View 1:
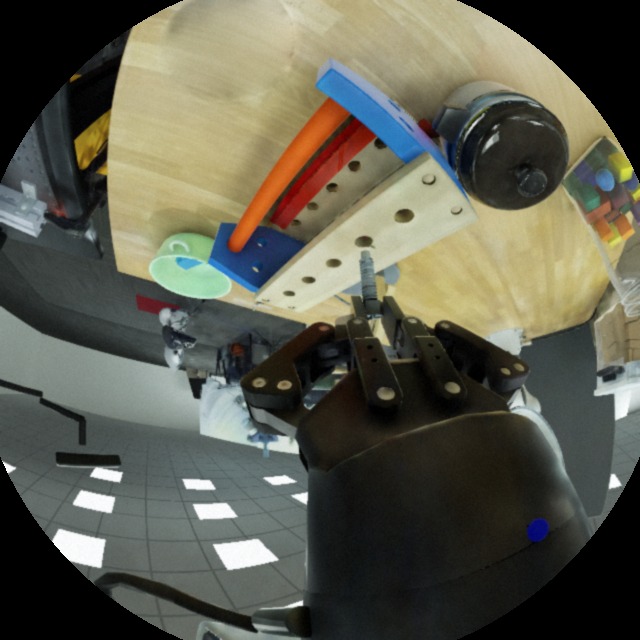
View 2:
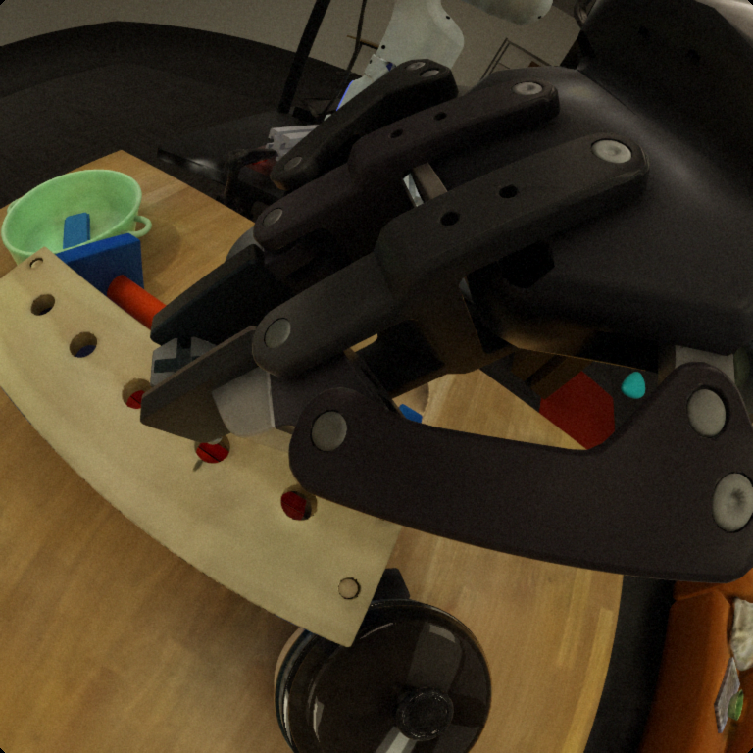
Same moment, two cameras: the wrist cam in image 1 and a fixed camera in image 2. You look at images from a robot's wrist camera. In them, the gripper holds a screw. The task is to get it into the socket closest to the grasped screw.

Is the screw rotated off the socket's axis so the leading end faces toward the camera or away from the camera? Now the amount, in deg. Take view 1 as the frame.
toward, 9°
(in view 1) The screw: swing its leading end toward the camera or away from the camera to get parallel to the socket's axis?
away
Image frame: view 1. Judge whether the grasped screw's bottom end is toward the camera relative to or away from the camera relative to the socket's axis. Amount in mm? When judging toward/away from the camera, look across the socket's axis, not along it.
toward, 0.4 mm
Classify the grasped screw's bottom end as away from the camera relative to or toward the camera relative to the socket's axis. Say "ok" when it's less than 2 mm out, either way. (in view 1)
ok
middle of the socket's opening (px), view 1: [364, 242]
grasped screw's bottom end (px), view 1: [365, 252]
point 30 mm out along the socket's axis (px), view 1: [366, 274]
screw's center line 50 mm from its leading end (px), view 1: [371, 315]
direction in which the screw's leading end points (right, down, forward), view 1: [-0.03, -0.98, 0.20]
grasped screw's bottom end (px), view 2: [213, 435]
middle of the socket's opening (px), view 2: [212, 445]
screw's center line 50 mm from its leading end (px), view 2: [184, 366]
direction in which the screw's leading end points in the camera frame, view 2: [-0.25, 0.49, 0.84]
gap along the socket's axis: 10.3 mm
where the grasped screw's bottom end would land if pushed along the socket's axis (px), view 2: [213, 446]
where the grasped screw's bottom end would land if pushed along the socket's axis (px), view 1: [364, 241]
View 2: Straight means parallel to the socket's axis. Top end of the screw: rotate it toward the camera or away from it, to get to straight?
Away
